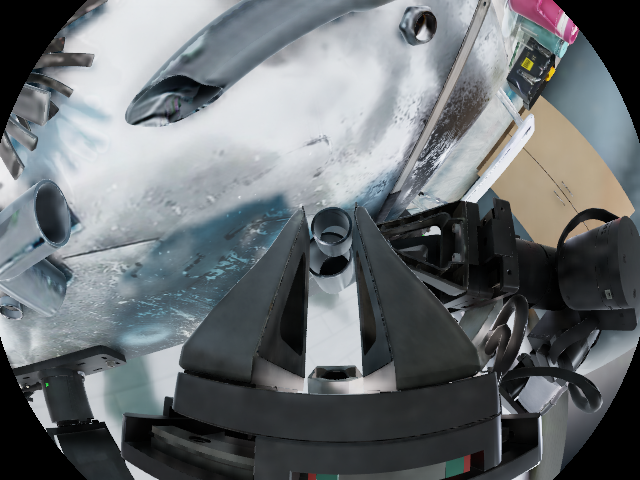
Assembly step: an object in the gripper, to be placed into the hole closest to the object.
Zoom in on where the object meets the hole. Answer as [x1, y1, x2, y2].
[290, 190, 390, 290]
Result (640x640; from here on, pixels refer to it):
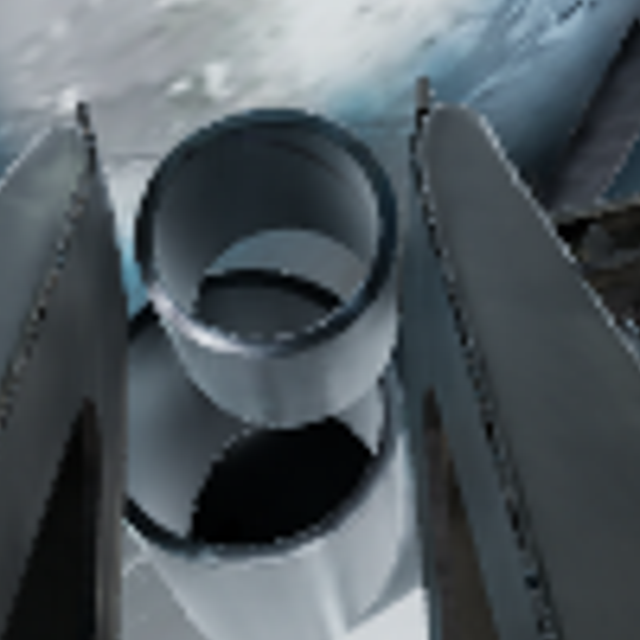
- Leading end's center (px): [286, 320]
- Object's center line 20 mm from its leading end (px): [268, 245]
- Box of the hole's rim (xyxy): [104, 285, 381, 546]
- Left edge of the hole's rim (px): [106, 444]
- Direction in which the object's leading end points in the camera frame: [0.13, 0.27, 0.95]
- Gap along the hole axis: 3.4 mm
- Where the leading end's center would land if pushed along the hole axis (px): [289, 334]
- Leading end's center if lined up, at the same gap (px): [238, 398]
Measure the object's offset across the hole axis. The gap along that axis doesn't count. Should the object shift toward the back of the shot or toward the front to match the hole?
Toward the front
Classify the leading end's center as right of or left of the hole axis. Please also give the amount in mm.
Right, 5.6 mm
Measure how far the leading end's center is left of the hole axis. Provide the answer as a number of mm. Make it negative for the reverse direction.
-5.6
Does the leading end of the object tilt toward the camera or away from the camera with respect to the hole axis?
Away
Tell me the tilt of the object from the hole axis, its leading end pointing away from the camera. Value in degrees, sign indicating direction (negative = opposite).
7
